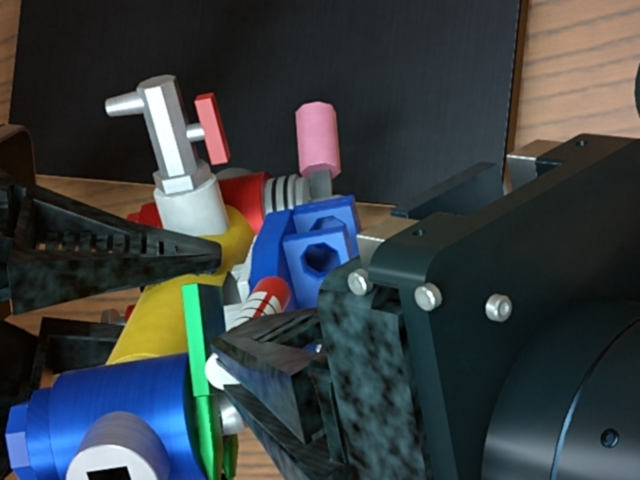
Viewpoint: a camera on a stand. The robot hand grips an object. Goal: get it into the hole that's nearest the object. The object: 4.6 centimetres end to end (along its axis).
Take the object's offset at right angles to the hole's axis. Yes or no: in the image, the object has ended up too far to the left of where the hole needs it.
Yes

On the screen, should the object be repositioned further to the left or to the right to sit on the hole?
It should be repositioned further to the right.

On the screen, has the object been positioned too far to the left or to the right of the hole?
It has been positioned too far to the left.

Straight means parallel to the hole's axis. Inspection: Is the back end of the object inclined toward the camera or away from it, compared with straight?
The back end is inclined 3.0° away from the camera.

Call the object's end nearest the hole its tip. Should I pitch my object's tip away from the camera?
Yes.

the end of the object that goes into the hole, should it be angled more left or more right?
left

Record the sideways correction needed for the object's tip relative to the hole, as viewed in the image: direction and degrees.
Left, 5.7°

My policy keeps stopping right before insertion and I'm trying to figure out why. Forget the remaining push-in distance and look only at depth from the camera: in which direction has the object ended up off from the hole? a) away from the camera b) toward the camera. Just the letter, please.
b

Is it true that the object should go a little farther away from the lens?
Yes
